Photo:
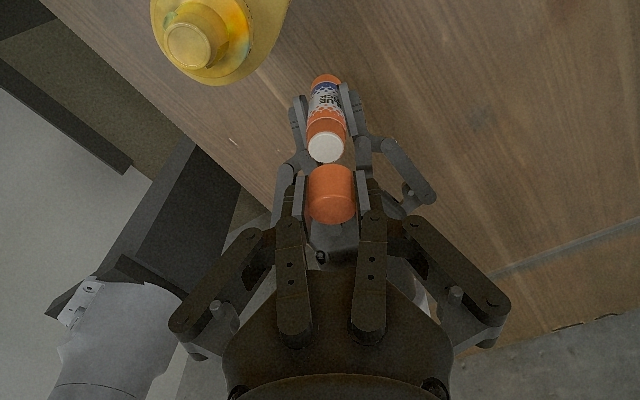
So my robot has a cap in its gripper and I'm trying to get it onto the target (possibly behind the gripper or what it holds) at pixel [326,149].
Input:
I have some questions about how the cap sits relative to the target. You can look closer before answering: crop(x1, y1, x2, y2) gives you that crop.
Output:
crop(270, 90, 420, 240)
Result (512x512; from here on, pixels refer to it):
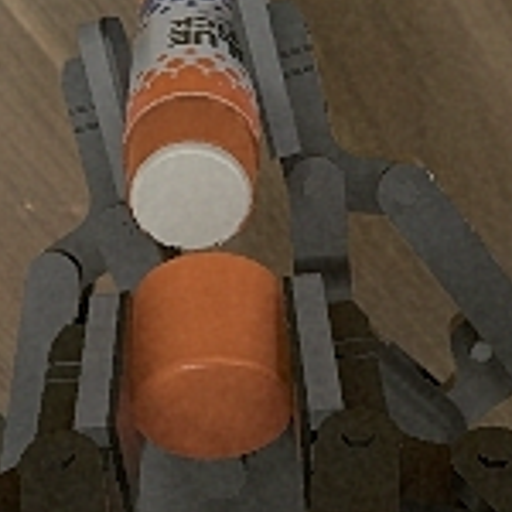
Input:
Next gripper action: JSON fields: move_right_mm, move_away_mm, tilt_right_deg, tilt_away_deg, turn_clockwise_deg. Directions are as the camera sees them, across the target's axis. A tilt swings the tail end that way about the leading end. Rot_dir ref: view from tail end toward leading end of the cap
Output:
{"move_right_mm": -2.9, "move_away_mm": -8.3, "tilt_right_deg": -1, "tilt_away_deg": -11, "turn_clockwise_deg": 0}
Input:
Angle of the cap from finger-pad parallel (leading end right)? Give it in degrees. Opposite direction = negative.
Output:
0
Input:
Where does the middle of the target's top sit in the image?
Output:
(191, 202)
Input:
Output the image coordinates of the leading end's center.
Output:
(209, 305)
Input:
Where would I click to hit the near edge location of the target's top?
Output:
(190, 148)
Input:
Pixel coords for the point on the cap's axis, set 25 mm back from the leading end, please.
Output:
(212, 417)
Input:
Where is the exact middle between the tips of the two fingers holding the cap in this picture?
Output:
(210, 347)
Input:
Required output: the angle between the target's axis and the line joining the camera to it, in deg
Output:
32°
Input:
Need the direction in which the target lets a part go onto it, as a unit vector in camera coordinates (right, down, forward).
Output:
[0.01, -0.64, 0.76]
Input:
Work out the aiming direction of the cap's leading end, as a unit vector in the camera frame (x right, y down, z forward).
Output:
[0.00, -0.78, 0.63]
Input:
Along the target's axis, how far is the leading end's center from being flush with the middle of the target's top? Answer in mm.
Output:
21.4 mm
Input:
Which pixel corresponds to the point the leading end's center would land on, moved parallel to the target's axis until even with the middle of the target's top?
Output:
(207, 239)
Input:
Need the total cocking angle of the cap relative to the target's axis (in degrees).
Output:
11°
